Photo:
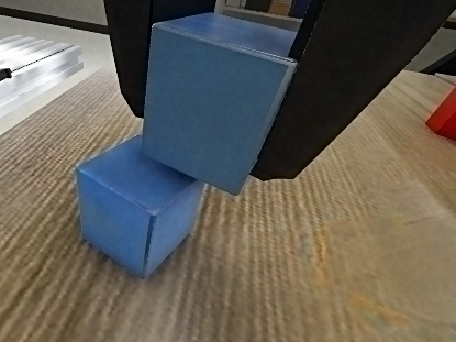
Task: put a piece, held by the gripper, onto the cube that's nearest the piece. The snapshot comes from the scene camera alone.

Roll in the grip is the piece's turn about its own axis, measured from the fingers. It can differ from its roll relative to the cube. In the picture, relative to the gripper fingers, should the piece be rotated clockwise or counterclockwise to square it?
It should be rotated clockwise.
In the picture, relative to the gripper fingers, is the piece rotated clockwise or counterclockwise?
It's rotated counterclockwise.
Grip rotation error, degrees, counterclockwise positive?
+7.4°
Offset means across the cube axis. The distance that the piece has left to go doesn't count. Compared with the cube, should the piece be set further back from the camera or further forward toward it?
Further forward
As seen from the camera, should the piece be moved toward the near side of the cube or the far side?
near
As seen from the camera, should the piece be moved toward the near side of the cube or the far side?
near
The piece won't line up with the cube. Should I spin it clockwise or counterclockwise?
Spin it 4.7° clockwise.
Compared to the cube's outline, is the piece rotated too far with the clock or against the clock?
against
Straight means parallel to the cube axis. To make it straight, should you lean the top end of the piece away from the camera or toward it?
away
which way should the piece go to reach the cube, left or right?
left
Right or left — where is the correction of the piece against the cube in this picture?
Left
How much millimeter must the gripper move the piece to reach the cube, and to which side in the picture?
17.6 mm to the left
